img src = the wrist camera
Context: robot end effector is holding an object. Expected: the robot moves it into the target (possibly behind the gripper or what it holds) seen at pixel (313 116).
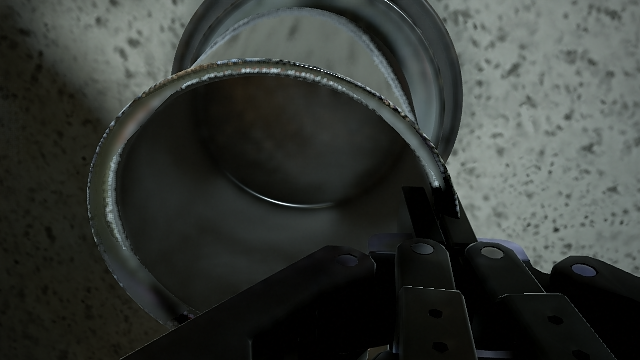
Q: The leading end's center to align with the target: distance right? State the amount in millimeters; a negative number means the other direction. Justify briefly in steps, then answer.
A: Leading end at (301,117), target at (313,116)
Gap along the axis ≈ 9.8 mm
Pushed straight in, it lands at (302,111)
Its miss has a component of 10.7 px left
Scale that way ≈ 2.35 px/mm
Offset = 10.7 / 2.35 = 4.6 mm
So: 4.6
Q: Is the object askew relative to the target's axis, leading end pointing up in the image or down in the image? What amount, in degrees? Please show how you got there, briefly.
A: Leading end at (301,117)
50 mm back along its center line: (285,181)
If it were straight, that would be at (291,156)
The difference has a component of 26.1 px down in the image
At about 2.89 px/mm, that's 26.1 / 2.89 = 9.0 mm
Its tail end leans asin(9.0 / 50) = 10° that way, so its leading end points up in the image
So: up, 10°
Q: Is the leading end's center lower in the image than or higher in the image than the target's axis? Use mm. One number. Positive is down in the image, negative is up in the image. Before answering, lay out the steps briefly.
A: Leading end at (301,117), target at (313,116)
Gap along the axis ≈ 9.8 mm
Pushed straight in, it lands at (302,111)
Its miss has a component of 4.8 px up in the image
Scale that way ≈ 2.3 px/mm
Offset = 4.8 / 2.3 = 2.1 mm
So: -2.1
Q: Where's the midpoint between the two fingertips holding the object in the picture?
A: (423,216)
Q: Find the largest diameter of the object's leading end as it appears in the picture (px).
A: 218 px
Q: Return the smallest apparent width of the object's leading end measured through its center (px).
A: 196 px
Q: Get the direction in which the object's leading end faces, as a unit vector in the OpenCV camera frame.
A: [0.08, -0.52, 0.85]
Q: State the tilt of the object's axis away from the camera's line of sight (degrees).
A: 26°
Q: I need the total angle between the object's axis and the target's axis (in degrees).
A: 11°
